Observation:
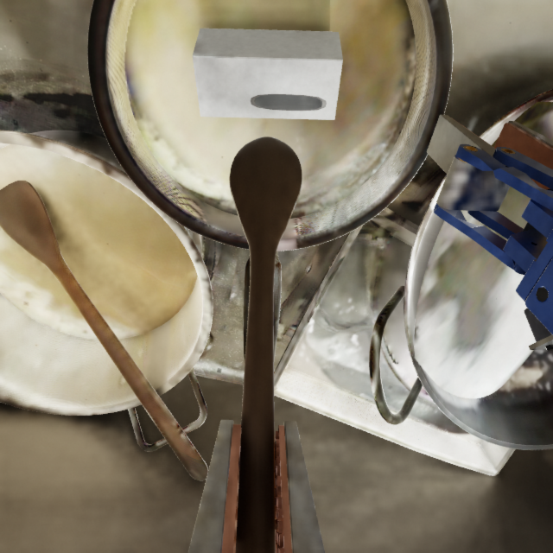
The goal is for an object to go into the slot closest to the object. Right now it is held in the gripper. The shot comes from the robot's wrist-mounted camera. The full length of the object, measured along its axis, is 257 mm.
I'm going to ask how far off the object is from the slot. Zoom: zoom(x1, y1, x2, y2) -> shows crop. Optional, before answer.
zoom(110, 70, 430, 390)
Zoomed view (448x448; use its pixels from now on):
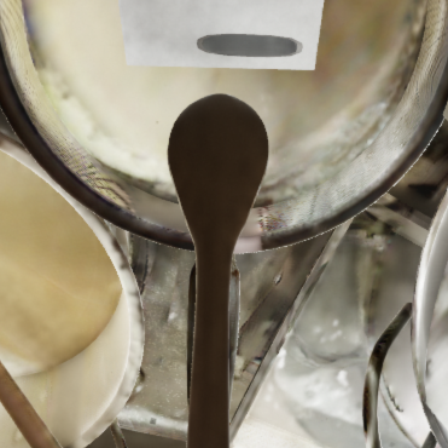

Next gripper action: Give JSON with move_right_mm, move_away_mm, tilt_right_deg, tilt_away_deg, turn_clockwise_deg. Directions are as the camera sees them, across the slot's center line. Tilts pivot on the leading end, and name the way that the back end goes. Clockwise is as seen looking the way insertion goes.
{"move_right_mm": 11.4, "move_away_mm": -6.9, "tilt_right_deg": -1, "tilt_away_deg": -5, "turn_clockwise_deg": 0}

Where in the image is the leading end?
(220, 97)

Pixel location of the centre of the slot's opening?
(249, 45)

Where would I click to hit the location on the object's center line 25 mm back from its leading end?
(219, 141)

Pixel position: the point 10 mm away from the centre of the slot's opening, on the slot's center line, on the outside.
(249, 59)

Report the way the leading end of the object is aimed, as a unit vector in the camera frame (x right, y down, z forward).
[0.01, -0.84, 0.54]

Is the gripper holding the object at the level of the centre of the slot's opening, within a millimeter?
no

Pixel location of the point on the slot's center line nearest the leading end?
(249, 82)

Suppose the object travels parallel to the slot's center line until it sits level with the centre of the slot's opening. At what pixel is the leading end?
(222, 60)
